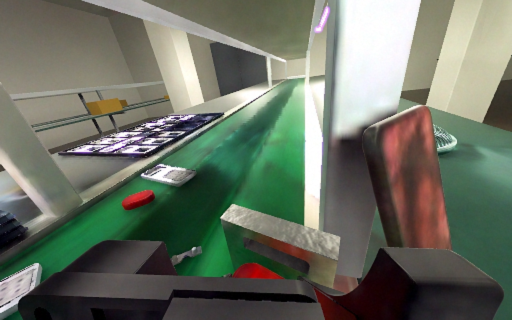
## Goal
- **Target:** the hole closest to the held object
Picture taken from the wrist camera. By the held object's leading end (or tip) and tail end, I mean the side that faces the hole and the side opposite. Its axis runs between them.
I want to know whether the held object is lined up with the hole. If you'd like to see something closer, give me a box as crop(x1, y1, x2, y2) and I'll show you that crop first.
crop(190, 180, 330, 320)
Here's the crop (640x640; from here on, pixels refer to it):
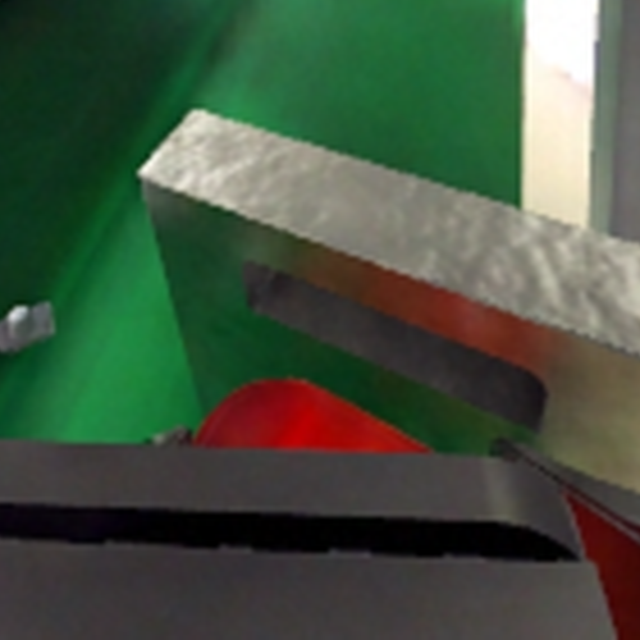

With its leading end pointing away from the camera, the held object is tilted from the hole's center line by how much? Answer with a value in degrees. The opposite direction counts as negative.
0.3

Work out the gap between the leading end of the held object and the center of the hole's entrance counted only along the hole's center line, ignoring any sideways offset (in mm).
8.6

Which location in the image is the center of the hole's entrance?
(380, 339)

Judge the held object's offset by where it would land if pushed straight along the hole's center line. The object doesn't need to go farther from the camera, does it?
No, it doesn't.

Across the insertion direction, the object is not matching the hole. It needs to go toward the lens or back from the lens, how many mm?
Toward the lens, 12.2 mm.

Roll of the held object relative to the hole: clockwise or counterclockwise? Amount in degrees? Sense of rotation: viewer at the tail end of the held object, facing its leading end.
7.9° clockwise

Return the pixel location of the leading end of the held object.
(380, 434)

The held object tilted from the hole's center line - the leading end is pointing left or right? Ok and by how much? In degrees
0.7° right

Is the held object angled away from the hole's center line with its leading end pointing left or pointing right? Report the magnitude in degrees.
0.7° right

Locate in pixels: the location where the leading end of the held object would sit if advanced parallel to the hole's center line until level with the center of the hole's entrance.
(398, 390)

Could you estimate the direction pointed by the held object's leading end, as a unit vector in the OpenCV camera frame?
[0.47, -0.44, 0.77]

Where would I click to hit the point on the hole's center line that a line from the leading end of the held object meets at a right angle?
(361, 382)
